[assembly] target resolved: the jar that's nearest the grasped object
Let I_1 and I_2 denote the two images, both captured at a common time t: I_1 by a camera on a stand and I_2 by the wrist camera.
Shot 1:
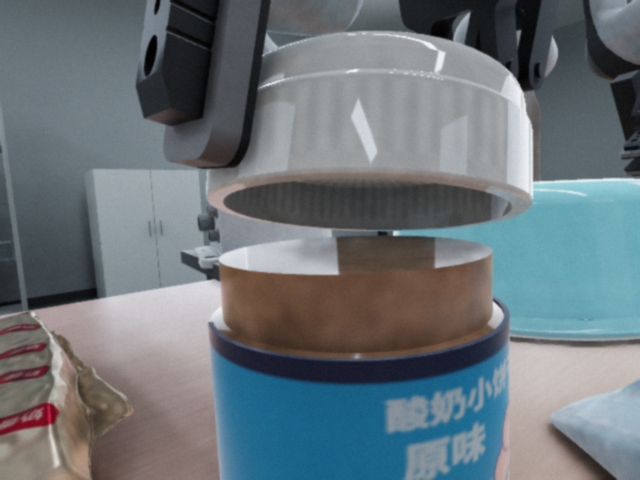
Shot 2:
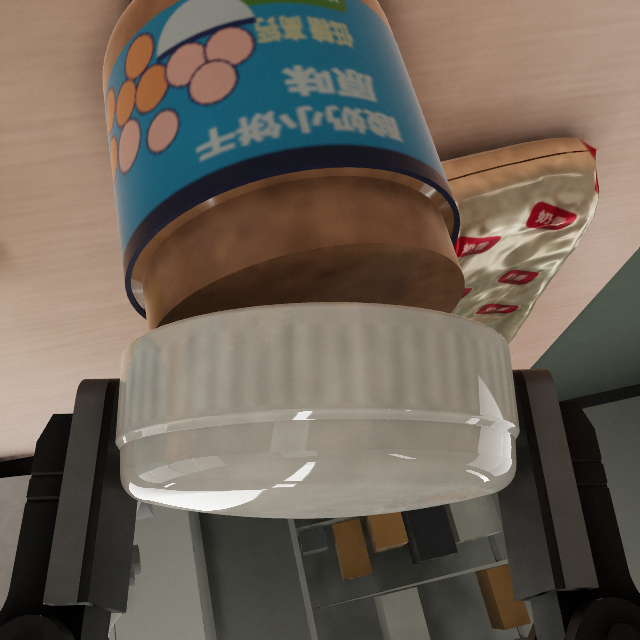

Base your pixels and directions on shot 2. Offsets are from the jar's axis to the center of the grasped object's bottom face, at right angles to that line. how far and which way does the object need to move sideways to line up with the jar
1 mm right
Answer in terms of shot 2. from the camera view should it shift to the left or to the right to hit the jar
to the right
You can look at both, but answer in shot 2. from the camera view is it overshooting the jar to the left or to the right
to the left
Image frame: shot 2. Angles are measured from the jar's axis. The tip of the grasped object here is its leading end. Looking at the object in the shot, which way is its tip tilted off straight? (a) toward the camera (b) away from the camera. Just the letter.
a
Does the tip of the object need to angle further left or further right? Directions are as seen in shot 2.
Further left
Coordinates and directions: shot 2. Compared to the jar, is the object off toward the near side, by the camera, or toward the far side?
Toward the near side, 3 mm.
